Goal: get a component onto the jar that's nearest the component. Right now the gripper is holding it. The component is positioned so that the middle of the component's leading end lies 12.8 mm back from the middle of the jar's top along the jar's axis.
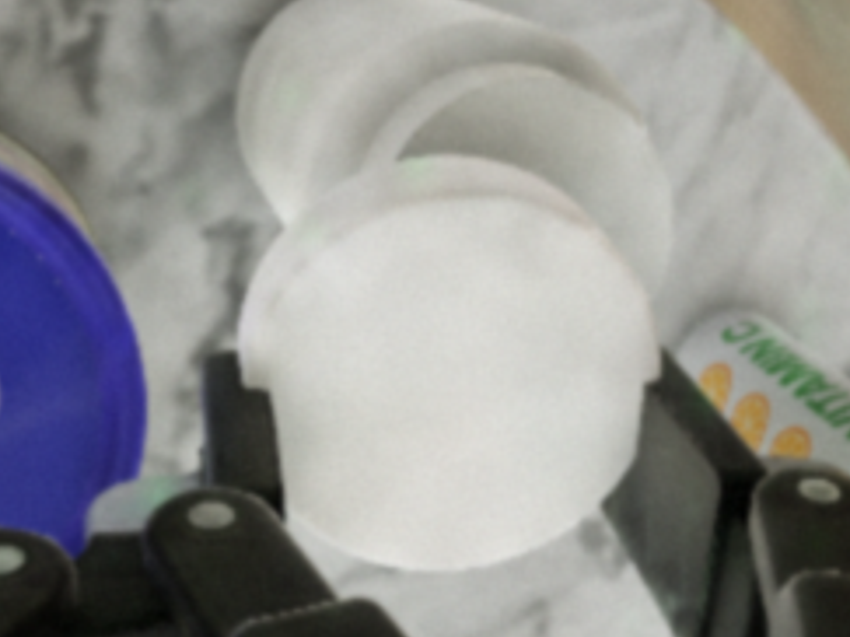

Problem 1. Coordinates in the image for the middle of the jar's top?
(528, 235)
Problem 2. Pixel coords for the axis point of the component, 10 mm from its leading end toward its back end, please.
(452, 379)
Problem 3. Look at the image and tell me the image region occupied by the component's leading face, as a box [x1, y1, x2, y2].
[238, 155, 627, 514]
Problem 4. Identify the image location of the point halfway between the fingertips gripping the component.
(428, 411)
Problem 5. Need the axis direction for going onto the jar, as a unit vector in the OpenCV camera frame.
[-0.11, -0.43, 0.90]
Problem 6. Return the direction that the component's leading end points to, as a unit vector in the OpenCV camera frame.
[-0.04, -0.48, 0.87]
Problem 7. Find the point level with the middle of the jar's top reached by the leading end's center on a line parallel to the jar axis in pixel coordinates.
(411, 311)
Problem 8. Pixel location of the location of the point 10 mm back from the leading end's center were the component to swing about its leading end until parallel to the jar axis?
(459, 374)
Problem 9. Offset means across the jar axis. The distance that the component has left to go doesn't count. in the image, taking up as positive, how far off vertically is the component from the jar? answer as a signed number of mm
-9.9 mm
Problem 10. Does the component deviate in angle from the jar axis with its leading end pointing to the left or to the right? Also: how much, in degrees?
Right, 4°
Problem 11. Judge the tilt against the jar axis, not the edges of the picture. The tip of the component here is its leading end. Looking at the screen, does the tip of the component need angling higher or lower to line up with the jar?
Lower
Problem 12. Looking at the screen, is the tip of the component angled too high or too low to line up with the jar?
Too high
